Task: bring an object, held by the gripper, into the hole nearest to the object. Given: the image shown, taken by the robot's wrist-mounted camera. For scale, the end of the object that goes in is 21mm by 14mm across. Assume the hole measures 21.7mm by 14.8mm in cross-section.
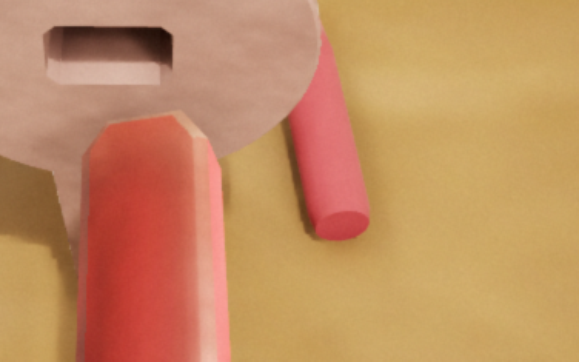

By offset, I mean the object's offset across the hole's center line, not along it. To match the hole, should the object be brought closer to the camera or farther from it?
Closer

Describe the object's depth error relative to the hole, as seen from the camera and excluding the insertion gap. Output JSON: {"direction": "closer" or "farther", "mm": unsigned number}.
{"direction": "farther", "mm": 4.9}

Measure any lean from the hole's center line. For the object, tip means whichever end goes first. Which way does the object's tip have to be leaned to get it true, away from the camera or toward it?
Away

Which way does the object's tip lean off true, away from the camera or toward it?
Toward

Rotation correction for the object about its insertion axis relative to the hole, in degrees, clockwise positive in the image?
+15

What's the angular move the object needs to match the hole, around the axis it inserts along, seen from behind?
15 degrees clockwise

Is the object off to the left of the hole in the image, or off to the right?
It's off to the right.

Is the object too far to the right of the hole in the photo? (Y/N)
Y

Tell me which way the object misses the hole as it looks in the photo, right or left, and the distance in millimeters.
Right, 7.5 millimeters
